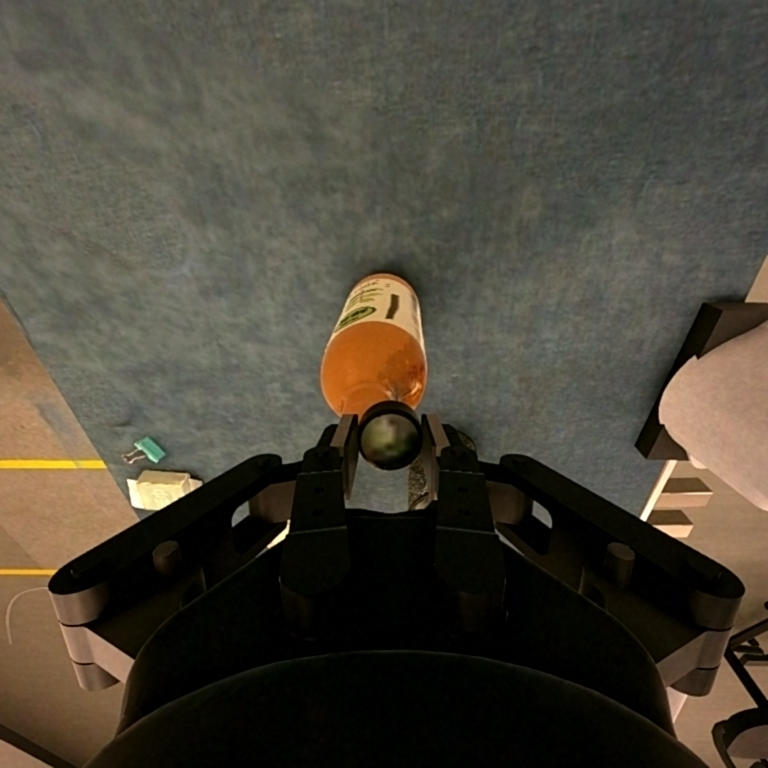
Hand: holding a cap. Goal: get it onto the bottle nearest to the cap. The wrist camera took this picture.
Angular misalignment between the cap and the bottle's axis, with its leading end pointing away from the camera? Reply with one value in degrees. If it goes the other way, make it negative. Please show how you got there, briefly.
If it were straight, the cap would be seen about 38° from end-on
It's seen about 22° from end-on
Its tail end leans 38 - 22 = 16° nearer to the camera, so its leading end points further from the camera
=> 16
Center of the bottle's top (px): (367, 422)
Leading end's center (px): (389, 429)
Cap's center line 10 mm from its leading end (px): (389, 437)
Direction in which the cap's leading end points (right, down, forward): [0.03, -0.24, 0.97]
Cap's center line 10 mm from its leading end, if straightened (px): (389, 442)
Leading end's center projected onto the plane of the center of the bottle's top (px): (390, 423)
